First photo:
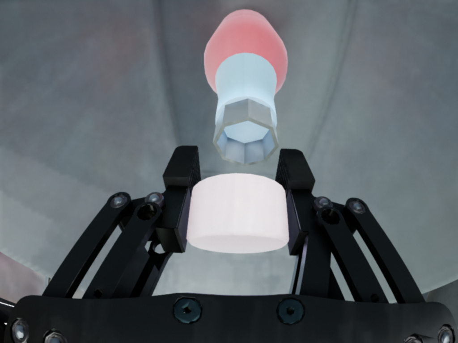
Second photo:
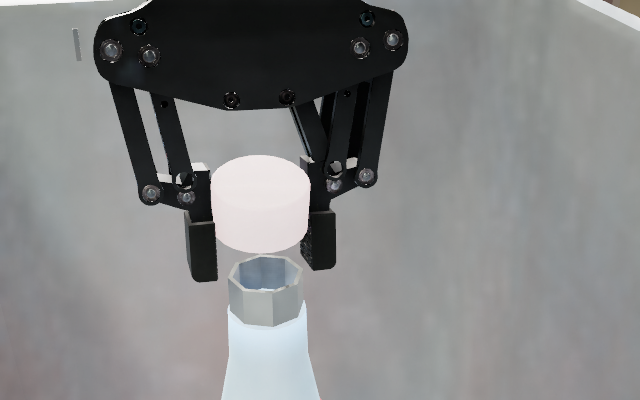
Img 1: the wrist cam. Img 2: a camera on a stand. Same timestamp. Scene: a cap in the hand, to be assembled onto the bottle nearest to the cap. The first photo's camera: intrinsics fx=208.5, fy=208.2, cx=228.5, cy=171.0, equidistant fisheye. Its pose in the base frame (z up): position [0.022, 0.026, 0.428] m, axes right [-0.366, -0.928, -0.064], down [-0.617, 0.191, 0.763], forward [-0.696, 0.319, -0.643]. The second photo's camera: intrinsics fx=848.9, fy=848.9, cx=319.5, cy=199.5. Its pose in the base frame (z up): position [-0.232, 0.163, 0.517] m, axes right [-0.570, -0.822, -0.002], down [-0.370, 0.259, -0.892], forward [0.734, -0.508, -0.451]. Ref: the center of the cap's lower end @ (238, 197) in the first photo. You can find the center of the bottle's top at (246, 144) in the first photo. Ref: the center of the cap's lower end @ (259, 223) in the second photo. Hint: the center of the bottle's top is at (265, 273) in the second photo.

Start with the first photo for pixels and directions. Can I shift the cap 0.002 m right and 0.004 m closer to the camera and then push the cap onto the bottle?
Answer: No. Tilt the cap's back end 9 deg closer to the camera, pivoting on its leading end. Then make that move, and slide it straight on.
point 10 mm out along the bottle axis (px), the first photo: (245, 164)
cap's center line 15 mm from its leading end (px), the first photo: (237, 243)
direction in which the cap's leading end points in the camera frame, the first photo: [0.03, -0.86, 0.52]
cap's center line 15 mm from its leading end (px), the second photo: (260, 183)
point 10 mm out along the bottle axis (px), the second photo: (264, 246)
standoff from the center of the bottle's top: 0.021 m
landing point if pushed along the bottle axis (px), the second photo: (261, 280)
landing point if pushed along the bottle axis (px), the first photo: (240, 151)
